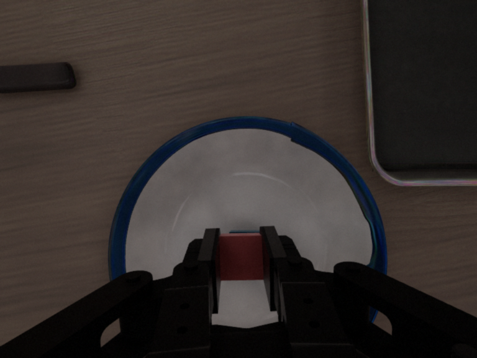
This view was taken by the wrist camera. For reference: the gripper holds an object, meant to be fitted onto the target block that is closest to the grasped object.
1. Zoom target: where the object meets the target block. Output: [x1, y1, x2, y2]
[200, 200, 300, 300]
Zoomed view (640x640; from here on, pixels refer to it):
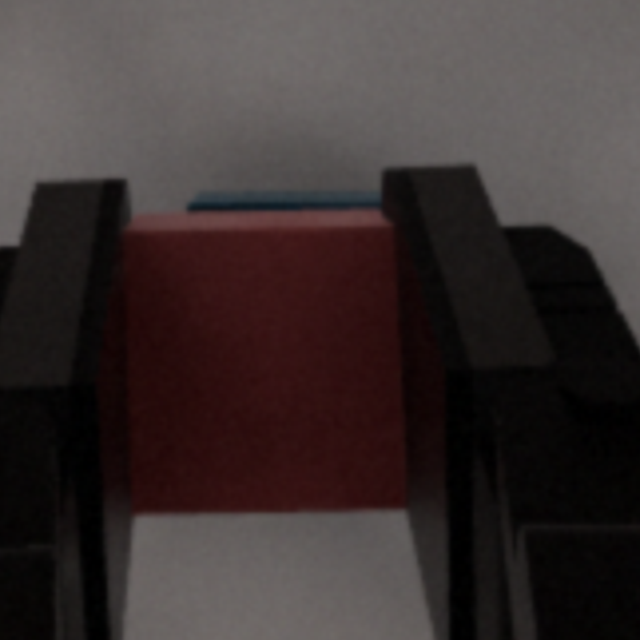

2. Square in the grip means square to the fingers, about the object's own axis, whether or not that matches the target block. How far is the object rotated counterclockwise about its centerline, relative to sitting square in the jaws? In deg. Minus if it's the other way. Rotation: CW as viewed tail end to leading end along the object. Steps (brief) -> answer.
Across its leading end, its midline runs from (135, 337) to (386, 332)
Square in the fingers, that would run from (135, 340) to (386, 329)
So it's rolled about 1° clockwise
Answer: -1

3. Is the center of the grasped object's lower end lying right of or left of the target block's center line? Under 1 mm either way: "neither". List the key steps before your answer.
Leading end at (260, 335), target block at (304, 322)
Gap along the axis ≈ 9.8 mm
Pushed straight on, it lands at (261, 321)
Its miss has a component of 43.0 px left
Scale that way ≈ 11.7 px/mm
Offset = 43.0 / 11.7 = 3.7 mm
Answer: Left

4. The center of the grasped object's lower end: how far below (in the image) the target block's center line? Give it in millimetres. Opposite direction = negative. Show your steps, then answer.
Leading end at (260, 335), target block at (304, 322)
Gap along the axis ≈ 9.8 mm
Pushed straight on, it lands at (261, 321)
Its miss has a component of 0.9 px up in the image
Scale that way ≈ 11.92 px/mm
Offset = 0.9 / 11.92 = 0.1 mm
Answer: -0.1
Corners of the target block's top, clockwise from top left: (185, 201), (422, 200), (425, 444), (185, 445)
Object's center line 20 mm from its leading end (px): (262, 369)
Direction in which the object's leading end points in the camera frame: [0.00, 0.11, 0.99]
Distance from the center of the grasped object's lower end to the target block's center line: 3.7 mm
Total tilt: 1°
